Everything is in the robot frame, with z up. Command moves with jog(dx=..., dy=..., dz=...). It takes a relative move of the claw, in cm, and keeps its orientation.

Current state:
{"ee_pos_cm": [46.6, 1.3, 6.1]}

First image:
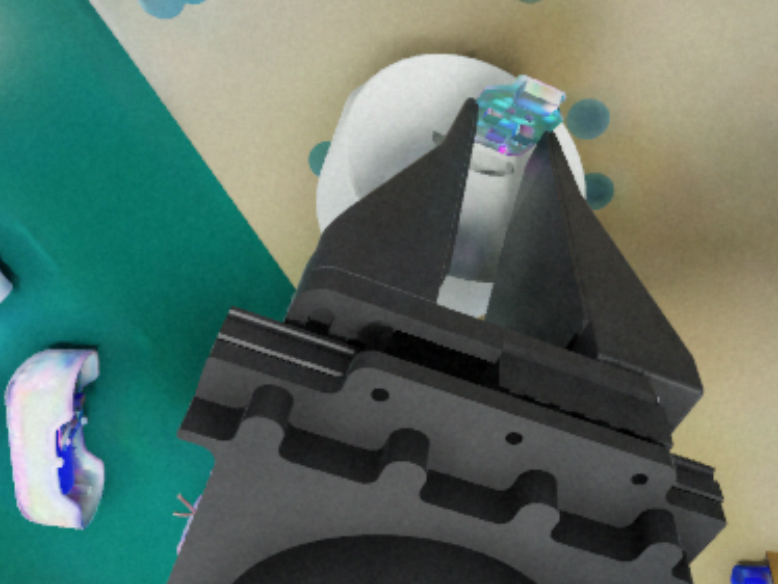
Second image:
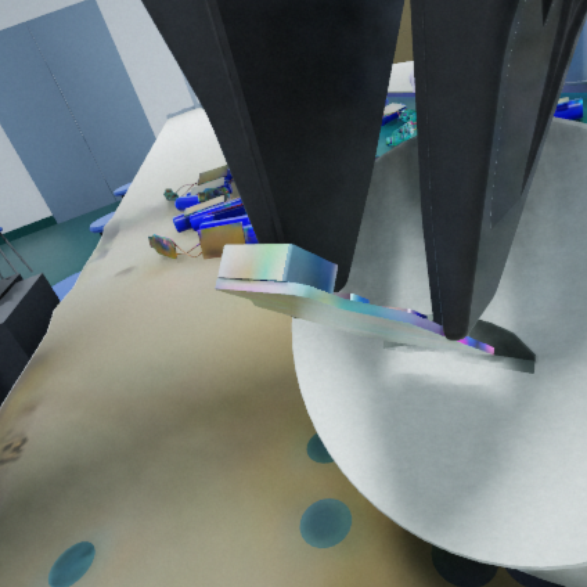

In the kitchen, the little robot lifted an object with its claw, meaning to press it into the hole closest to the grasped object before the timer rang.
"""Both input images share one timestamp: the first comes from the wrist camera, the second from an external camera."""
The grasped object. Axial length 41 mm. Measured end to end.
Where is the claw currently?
[46.6, 1.3, 6.1]
